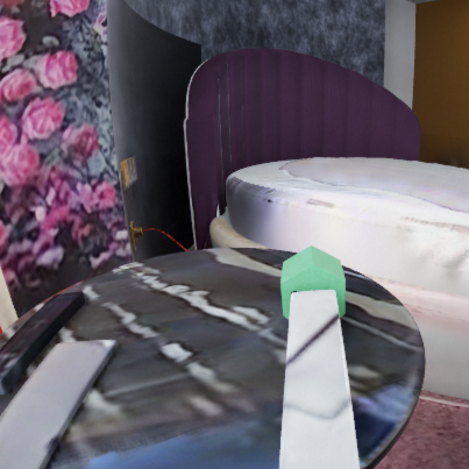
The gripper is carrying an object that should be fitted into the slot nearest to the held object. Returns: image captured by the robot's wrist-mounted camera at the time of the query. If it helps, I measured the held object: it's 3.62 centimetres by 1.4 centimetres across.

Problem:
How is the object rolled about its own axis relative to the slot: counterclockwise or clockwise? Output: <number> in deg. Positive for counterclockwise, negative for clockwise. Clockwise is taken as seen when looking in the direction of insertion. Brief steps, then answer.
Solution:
Across its leading end, its midline runs from [292, 298] to [334, 295]
Matched to the slot, that would run from [292, 297] to [334, 296]
So it's rolled about 2° counterclockwise
So: 2
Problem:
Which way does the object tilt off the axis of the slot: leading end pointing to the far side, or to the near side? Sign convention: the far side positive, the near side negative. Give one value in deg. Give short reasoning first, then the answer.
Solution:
Leading end at [313, 297]
50 mm back along its center line: [314, 328]
If it were straight, that would be at [315, 327]
The difference has a component of 1.7 px to the far side
At about 1.22 px/mm, that's 1.7 / 1.22 = 1.4 mm
Its tail end leans asin(1.4 / 50) = 2° that way, so its leading end points to the near side
So: -2
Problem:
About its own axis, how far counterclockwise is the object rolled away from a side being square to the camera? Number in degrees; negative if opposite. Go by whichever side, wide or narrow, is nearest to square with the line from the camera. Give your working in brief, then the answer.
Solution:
Across its leading end, its midline runs from [292, 298] to [334, 295]
Square to the camera, that would run from [292, 298] to [334, 296]
So it's rolled about 2° counterclockwise
So: 2
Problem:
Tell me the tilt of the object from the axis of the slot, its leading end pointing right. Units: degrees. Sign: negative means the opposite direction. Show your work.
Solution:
Leading end at [313, 297]
50 mm back along its center line: [314, 328]
If it were straight, that would be at [315, 327]
The difference has a component of 0.8 px left
At about 1.42 px/mm, that's 0.8 / 1.42 = 0.6 mm
Its tail end leans asin(0.6 / 50) = 1° that way, so its leading end points right
So: 1
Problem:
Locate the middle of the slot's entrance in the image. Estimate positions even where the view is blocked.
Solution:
[313, 298]
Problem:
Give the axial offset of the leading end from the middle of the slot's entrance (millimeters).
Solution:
2.8
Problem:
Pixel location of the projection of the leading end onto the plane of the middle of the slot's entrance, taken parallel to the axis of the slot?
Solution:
[313, 295]
